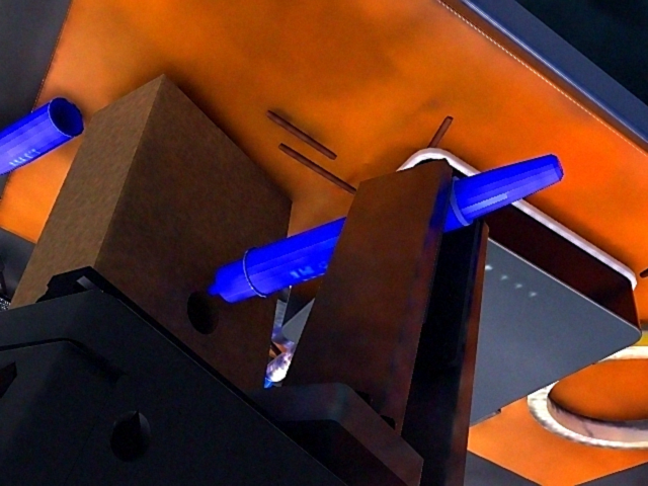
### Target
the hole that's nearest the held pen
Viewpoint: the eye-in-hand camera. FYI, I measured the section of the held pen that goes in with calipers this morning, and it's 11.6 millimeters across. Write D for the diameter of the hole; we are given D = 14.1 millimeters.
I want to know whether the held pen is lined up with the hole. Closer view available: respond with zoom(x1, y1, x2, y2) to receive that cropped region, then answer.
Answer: zoom(130, 190, 290, 350)
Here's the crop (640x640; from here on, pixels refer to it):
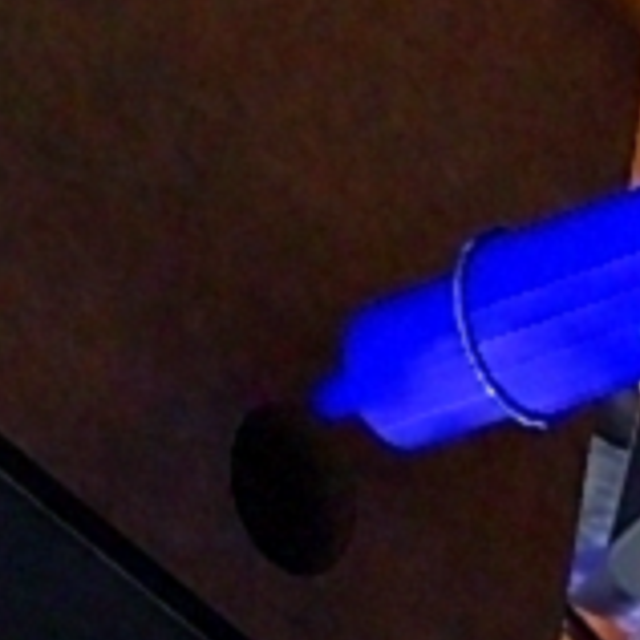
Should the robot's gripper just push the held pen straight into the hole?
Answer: No. Shift the held pen 5.7 mm toward the bottom of the picture and 3.0 mm nearer to the camera. Then guide it straight in.
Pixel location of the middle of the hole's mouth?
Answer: [295, 486]
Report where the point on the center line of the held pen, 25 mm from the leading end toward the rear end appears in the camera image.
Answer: [569, 314]
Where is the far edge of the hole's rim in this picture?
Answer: [352, 468]
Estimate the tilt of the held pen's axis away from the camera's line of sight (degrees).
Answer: 51°
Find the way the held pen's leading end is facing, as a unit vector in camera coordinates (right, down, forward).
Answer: [-0.83, 0.30, 0.47]
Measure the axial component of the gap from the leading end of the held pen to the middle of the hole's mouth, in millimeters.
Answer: 2.0 mm
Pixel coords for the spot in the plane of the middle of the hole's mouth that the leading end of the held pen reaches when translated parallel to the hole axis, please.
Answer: [298, 409]
